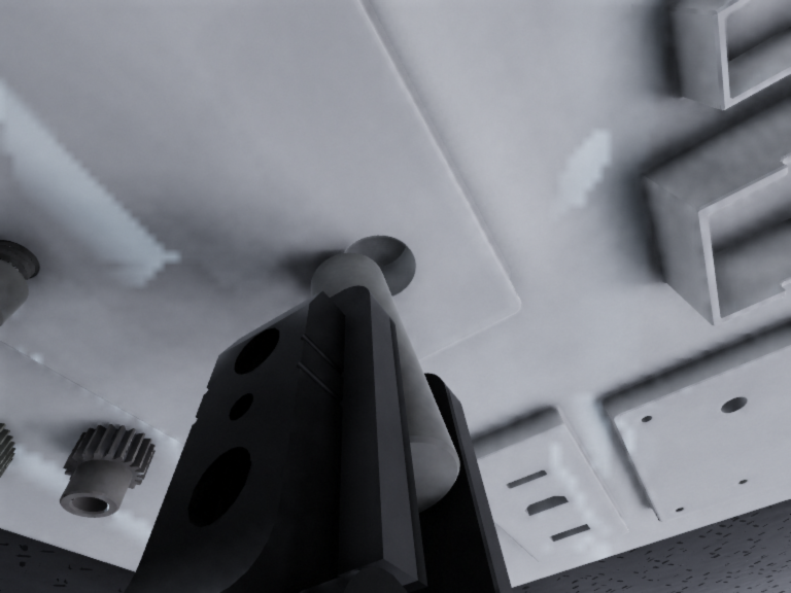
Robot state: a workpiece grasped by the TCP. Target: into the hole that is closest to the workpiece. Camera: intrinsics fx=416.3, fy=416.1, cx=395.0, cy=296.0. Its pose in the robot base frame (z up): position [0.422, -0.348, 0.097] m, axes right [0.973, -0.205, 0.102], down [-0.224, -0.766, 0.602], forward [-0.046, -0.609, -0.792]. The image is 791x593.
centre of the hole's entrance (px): [377, 269]
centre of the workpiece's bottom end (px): [347, 285]
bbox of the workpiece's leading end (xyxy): [310, 251, 383, 315]
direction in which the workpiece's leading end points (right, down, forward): [-0.22, -0.52, 0.83]
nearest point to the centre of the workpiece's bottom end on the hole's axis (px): [378, 274]
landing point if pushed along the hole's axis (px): [347, 279]

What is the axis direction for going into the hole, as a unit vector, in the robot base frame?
[0.00, 0.00, -1.00]

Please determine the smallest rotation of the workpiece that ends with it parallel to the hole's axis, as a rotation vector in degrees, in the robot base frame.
[4, -8, 0]

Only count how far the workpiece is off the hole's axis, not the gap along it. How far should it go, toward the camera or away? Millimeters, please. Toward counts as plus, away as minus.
+2.2 mm

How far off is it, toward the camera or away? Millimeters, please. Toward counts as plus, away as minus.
-2.2 mm

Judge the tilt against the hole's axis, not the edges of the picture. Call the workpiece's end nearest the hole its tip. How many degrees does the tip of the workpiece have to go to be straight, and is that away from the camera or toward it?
5°, toward the camera

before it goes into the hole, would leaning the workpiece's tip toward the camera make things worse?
no

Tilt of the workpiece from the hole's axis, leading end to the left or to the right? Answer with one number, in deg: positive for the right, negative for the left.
-7

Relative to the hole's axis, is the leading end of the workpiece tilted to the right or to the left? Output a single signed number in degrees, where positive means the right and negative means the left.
-7

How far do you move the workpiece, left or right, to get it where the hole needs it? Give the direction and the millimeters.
6.9 mm right

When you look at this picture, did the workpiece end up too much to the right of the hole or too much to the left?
left

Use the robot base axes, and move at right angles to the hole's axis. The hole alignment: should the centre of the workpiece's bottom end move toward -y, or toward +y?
+y
